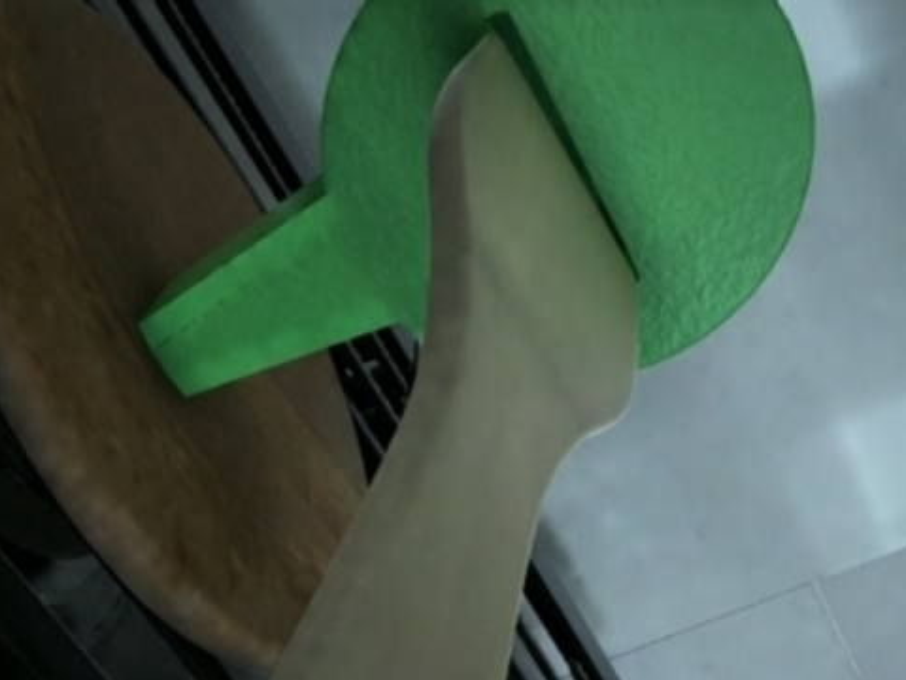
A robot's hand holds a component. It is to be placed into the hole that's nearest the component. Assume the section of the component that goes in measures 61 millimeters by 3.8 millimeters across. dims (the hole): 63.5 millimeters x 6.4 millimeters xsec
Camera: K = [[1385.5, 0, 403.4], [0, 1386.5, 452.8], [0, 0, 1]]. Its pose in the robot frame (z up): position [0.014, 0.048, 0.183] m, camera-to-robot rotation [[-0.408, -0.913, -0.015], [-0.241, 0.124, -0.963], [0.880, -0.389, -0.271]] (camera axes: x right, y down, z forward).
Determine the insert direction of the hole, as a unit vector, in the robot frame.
[0.34, -0.94, 0.00]

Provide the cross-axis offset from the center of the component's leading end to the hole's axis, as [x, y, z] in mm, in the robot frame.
[0.3, 0.1, -0.1]

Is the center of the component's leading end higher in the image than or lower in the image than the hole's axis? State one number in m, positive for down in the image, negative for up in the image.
0.0002

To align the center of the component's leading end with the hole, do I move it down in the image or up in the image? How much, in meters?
up, 0.0002 m

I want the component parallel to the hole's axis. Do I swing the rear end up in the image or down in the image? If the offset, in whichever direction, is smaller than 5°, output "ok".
ok

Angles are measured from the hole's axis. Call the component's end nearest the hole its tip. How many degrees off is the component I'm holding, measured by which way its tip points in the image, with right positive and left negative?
6°

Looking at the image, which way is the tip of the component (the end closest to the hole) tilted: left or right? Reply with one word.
right

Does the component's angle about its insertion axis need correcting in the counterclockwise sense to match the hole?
No.

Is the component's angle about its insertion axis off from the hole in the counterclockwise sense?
Yes.

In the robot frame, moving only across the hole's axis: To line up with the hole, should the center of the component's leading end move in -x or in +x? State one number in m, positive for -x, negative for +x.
-0.0003

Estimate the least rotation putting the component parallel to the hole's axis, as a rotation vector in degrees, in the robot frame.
[5, 2, 2]

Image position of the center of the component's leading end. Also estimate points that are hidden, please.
(564, 161)

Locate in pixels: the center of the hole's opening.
(563, 156)

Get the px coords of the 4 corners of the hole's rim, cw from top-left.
(477, 22), (506, 6), (643, 281), (615, 294)

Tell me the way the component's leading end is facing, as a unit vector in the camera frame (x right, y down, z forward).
[0.18, -0.44, 0.88]

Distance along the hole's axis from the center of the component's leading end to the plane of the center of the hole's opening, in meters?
Can't tell exactly when looking along the axis: about 0.0000 to 0.0290 m. A side view would help.

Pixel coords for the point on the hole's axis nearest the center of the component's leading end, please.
(563, 160)

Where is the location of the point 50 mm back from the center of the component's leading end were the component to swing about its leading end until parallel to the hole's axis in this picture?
(569, 232)

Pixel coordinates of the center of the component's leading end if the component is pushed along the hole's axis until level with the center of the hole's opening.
(564, 157)
